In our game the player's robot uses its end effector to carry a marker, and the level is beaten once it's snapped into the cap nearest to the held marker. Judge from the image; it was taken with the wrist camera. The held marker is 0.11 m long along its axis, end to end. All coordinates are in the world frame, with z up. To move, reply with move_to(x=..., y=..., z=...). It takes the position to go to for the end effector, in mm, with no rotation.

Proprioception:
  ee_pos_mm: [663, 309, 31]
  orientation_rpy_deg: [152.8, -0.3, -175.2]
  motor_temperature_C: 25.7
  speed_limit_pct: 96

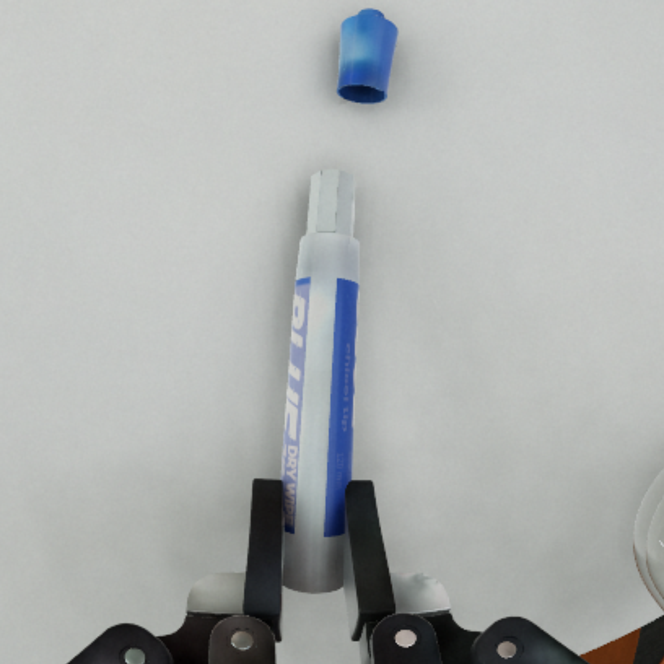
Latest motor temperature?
25.7 C

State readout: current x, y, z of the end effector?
[663, 309, 31]

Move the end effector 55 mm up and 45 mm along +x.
move_to(x=708, y=309, z=86)
